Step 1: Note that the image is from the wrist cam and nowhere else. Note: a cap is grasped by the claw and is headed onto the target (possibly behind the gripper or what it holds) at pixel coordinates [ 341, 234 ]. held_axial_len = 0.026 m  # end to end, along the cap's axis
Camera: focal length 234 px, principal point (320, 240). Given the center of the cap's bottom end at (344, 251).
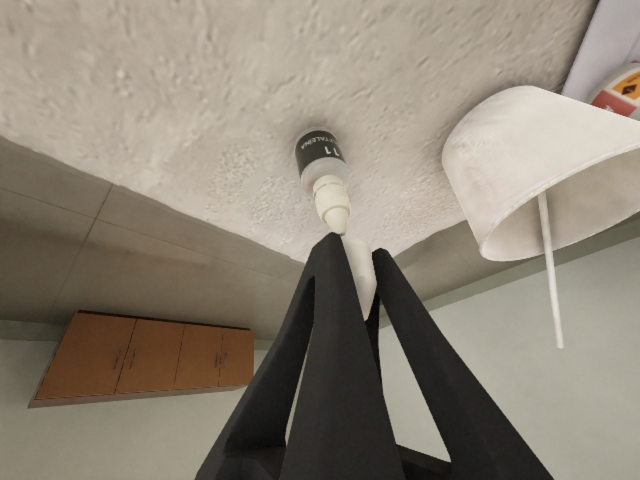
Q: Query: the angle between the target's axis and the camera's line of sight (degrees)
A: 55°

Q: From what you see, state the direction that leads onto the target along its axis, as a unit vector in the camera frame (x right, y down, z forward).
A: [-0.15, -0.80, 0.58]

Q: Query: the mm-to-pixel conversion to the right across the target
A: 2.7

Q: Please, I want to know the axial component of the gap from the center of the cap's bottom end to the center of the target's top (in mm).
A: 4.0 mm

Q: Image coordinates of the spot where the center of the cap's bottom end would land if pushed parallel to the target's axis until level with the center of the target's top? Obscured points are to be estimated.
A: (342, 242)

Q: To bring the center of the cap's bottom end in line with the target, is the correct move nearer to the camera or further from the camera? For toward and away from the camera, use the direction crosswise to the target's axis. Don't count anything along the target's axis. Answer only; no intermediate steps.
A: nearer

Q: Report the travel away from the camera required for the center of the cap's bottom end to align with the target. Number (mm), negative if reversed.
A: -5.4

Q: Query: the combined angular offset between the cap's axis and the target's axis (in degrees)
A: 6°
